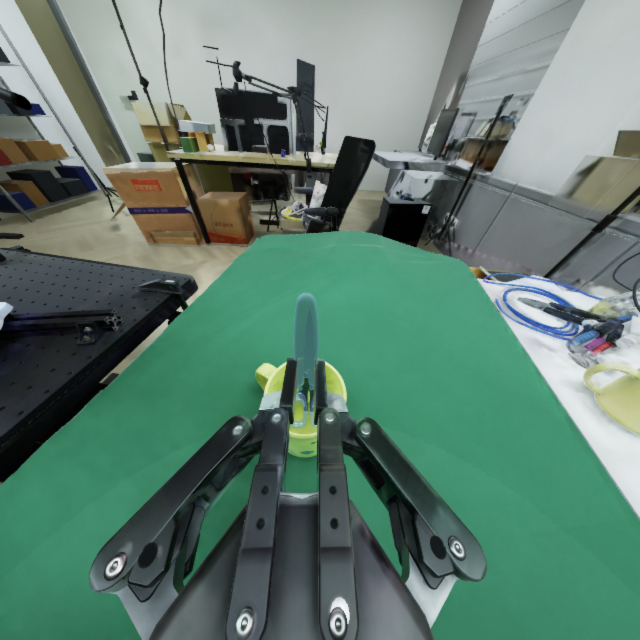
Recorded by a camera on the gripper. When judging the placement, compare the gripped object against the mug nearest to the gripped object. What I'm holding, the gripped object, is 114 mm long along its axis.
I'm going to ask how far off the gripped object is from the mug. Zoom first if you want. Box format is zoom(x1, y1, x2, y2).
zoom(230, 320, 410, 500)
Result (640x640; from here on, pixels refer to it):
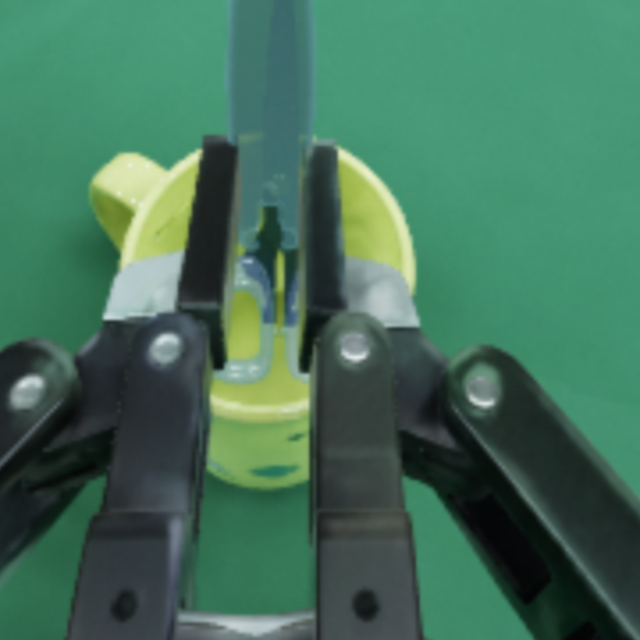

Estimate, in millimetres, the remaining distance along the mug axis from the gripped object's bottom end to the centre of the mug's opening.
26.1 mm

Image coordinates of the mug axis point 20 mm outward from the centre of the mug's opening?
[268, 220]

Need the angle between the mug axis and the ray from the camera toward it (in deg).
24

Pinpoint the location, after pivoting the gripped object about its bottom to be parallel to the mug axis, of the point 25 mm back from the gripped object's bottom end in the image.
[269, 190]

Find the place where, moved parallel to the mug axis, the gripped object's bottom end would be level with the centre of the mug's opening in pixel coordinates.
[270, 281]

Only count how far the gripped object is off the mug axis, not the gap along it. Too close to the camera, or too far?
Too close.

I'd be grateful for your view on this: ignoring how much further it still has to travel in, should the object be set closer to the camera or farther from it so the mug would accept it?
farther

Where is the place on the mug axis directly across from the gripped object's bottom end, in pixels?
[268, 210]

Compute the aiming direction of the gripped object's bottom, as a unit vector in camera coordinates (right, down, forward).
[-0.06, 0.65, 0.76]

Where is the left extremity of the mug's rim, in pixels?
[130, 259]

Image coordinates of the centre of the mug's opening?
[268, 253]

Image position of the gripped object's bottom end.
[270, 239]

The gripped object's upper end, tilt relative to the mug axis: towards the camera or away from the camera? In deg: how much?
4° towards

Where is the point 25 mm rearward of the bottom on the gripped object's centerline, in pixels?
[270, 197]
